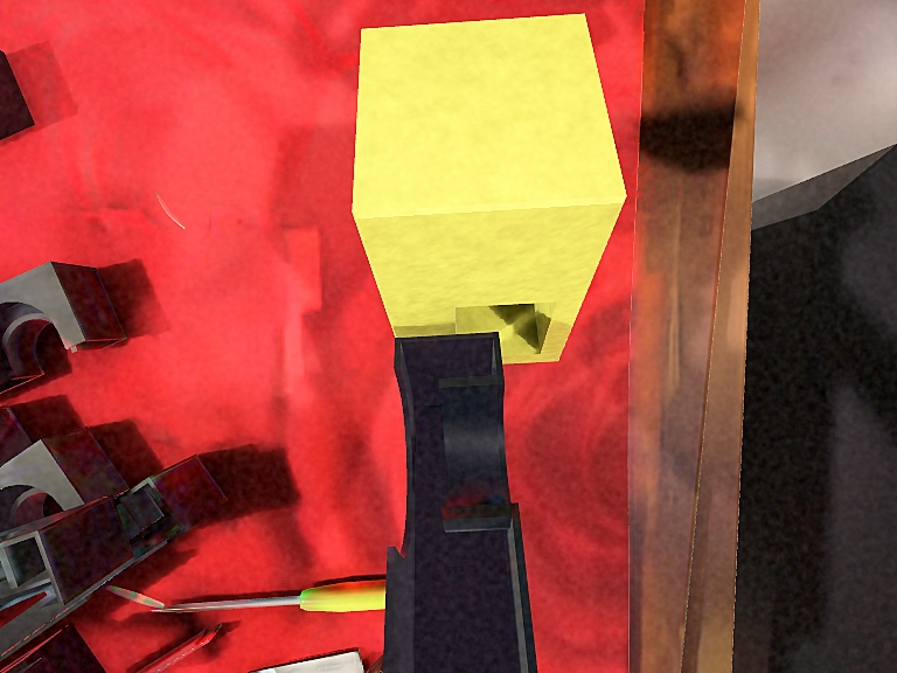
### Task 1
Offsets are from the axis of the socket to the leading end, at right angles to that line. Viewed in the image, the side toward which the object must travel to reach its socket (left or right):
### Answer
Right

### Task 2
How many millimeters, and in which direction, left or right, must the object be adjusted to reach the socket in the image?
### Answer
13 mm, right

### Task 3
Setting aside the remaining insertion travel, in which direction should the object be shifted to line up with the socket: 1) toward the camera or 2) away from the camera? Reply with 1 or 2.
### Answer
2

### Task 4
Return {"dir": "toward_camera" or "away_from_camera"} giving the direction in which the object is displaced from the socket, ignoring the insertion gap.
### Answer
{"dir": "toward_camera"}

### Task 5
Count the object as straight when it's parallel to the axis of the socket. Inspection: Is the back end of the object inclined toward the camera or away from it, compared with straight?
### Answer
The back end is inclined 12° toward the camera.

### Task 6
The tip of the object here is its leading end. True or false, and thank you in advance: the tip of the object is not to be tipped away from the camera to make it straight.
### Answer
True
